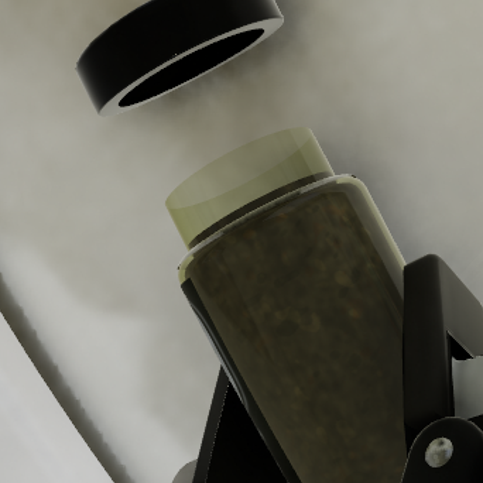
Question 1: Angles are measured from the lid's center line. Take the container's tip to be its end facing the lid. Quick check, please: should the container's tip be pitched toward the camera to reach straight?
Yes
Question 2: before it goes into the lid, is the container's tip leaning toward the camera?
no
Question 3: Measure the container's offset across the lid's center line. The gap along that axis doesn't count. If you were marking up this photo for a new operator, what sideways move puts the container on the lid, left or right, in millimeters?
Right, 1 mm
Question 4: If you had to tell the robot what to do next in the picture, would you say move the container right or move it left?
I'd say move it right.
